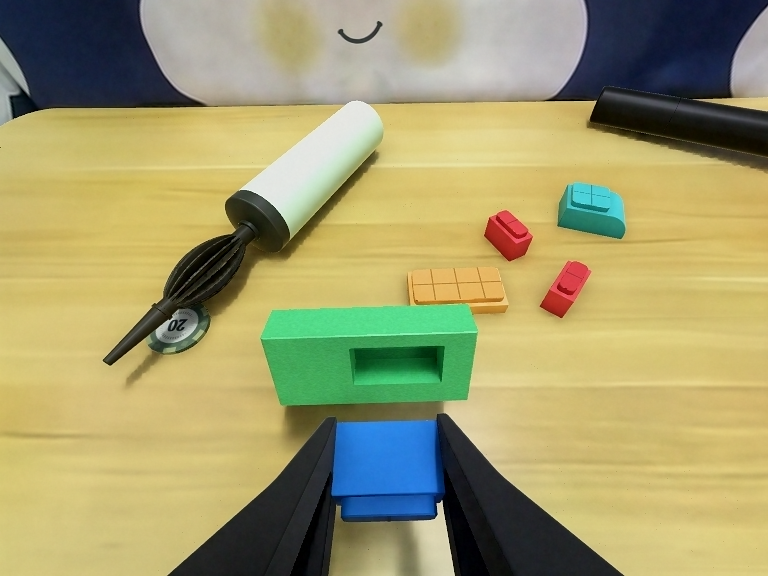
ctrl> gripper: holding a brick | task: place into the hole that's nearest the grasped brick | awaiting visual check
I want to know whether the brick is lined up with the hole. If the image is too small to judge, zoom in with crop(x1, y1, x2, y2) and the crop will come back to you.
crop(240, 290, 520, 570)
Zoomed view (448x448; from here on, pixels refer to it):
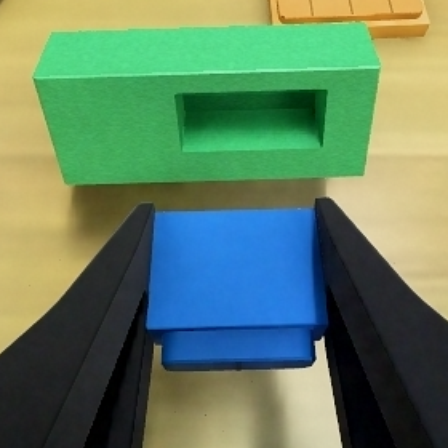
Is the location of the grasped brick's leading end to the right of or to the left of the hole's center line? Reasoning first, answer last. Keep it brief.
Leading end at (235, 224), hole at (251, 121)
Gap along the axis ≈ 29.2 mm
Pushed straight in, it lands at (232, 117)
Its miss has a component of 18.2 px to the left
Scale that way ≈ 4.06 px/mm
Offset = 18.2 / 4.06 = 4.5 mm
So: left
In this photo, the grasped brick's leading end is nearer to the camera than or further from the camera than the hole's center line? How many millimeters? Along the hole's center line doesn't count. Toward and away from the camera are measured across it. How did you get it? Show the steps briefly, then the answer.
Leading end at (235, 224), hole at (251, 121)
Gap along the axis ≈ 29.2 mm
Pushed straight in, it lands at (232, 117)
Its miss has a component of 5.2 px nearer to the camera
Scale that way ≈ 2.9 px/mm
Offset = 5.2 / 2.9 = 1.8 mm
So: nearer, 1.8 mm
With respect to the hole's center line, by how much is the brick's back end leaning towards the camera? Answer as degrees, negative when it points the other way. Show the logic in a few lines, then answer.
If it were straight, the brick would be seen about 56° from end-on
It's seen about 71° from end-on
Its back end leans 71 - 56 = 15° further from the camera, so its leading end points nearer to the camera
So: -15
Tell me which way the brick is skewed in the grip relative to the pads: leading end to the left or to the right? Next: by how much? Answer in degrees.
0 deg
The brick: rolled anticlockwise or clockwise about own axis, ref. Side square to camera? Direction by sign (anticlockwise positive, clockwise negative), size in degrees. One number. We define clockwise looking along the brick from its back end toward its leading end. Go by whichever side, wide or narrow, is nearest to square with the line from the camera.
0
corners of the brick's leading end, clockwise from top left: (152, 211), (318, 207), (309, 234), (160, 238)
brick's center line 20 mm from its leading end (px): (238, 340)
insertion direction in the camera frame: [-0.01, -0.55, 0.84]
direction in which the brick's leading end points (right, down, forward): [-0.02, -0.75, 0.66]
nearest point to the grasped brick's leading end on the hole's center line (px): (257, 228)
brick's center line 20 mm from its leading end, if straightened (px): (237, 329)
